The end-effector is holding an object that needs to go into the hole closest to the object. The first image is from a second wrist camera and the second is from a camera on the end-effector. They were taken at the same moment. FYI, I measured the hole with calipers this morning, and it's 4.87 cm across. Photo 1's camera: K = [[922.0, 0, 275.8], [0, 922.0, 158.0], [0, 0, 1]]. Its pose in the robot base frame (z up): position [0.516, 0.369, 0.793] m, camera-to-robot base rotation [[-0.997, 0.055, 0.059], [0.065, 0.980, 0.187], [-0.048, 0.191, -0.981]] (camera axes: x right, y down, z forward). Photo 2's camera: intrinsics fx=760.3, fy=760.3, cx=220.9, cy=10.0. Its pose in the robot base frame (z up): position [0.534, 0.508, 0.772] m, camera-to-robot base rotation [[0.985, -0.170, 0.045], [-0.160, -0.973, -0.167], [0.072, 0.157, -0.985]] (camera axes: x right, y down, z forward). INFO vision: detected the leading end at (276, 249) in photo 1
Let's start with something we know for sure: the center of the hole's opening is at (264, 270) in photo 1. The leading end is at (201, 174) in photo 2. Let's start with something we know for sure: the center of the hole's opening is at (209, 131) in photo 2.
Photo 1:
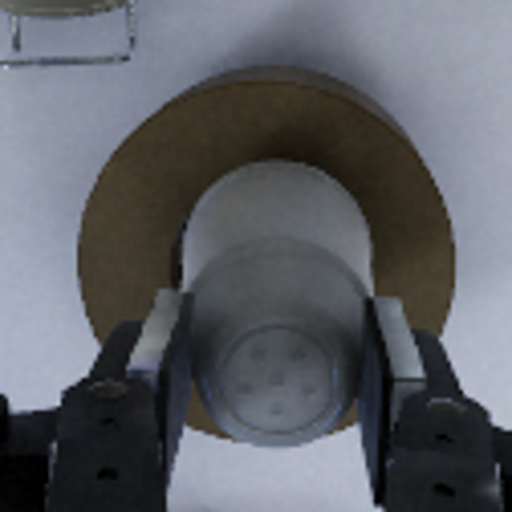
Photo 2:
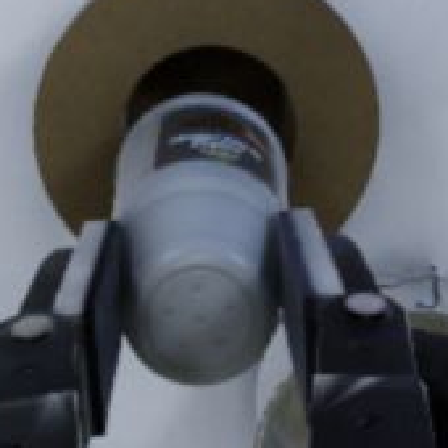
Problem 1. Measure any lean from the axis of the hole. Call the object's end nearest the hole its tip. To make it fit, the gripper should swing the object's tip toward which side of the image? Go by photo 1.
Right

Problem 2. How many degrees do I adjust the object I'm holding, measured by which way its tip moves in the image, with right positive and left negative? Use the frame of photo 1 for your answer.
3°

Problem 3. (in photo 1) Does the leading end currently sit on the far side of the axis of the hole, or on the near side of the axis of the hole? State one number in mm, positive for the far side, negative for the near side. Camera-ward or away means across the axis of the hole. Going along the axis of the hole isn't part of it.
-8.8

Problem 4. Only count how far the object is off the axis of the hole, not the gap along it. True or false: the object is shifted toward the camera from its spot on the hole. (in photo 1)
True

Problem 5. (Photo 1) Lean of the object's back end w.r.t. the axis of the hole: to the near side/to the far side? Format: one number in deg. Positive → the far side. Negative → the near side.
1

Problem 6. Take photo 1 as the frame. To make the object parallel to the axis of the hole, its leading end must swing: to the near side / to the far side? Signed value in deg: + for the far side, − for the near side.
1
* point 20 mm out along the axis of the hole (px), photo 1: (259, 297)
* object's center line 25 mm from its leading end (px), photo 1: (277, 286)
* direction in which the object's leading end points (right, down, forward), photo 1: [0.00, -0.22, 0.98]
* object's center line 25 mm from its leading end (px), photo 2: (200, 211)
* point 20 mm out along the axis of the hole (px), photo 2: (214, 156)
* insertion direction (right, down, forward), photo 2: [-0.07, -0.16, 0.98]
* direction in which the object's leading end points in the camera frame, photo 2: [-0.02, -0.14, 0.99]
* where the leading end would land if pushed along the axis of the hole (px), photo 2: (199, 161)
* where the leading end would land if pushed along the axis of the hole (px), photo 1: (278, 238)

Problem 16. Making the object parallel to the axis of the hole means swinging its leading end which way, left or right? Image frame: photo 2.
left

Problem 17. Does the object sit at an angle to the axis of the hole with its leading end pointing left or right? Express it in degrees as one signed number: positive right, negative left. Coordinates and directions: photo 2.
3
